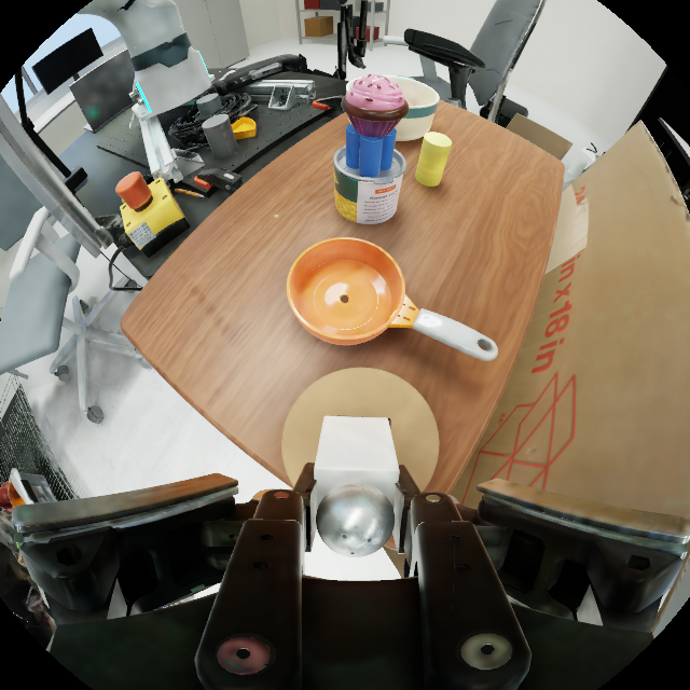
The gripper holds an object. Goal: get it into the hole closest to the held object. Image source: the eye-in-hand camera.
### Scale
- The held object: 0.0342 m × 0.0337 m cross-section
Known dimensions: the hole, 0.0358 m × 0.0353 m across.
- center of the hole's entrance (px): (361, 445)
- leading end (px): (354, 446)
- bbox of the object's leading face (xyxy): [323, 415, 388, 474]
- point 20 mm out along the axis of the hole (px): (363, 445)
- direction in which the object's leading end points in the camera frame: [0.03, -0.04, 1.00]
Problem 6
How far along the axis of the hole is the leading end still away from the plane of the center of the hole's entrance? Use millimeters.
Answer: Unclear when looking along the axis: about 15 to 35 mm. A side view would help.
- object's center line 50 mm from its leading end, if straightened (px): (359, 449)
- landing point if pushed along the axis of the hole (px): (353, 445)
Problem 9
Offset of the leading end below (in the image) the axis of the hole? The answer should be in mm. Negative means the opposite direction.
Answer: 0.4
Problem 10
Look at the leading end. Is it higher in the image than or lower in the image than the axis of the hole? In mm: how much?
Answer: lower, 0.4 mm
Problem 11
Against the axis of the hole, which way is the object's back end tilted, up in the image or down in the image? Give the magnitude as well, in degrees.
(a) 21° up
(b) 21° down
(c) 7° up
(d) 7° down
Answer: b
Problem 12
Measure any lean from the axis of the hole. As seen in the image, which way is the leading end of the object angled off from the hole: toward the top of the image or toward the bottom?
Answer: top
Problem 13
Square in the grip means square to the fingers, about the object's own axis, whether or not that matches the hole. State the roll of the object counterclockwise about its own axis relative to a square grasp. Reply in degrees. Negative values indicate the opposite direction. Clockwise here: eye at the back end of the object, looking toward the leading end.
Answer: 0
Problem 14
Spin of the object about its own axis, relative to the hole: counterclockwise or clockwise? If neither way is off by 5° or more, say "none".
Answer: none
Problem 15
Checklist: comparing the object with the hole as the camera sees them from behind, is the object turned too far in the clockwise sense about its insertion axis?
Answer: No
